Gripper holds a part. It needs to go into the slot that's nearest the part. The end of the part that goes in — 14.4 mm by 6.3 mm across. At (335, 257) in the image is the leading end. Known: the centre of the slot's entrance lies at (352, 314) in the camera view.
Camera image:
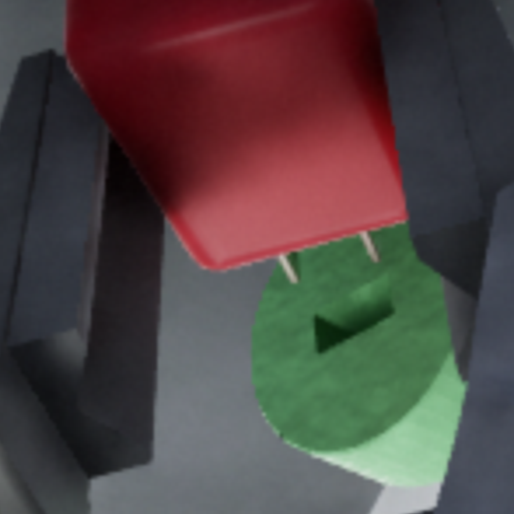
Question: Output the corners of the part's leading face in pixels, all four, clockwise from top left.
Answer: (288, 252), (379, 228), (383, 262), (291, 286)

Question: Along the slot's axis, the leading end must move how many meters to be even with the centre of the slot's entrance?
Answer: 0.0112 m

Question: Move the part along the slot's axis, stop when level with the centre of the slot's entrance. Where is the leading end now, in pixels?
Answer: (383, 283)

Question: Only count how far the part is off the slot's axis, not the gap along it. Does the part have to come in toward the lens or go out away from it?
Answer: out

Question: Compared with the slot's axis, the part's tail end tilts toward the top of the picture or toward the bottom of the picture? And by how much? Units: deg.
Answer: Up, 21 deg

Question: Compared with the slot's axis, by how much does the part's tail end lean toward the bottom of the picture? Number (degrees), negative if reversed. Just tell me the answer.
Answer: -21

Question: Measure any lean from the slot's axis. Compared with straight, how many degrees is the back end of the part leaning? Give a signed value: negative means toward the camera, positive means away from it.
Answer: -15°

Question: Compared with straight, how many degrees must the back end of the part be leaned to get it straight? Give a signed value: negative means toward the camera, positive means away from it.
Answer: +15°

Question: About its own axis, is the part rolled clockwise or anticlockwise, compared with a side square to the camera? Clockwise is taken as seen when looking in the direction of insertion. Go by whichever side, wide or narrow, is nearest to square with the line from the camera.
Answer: Clockwise
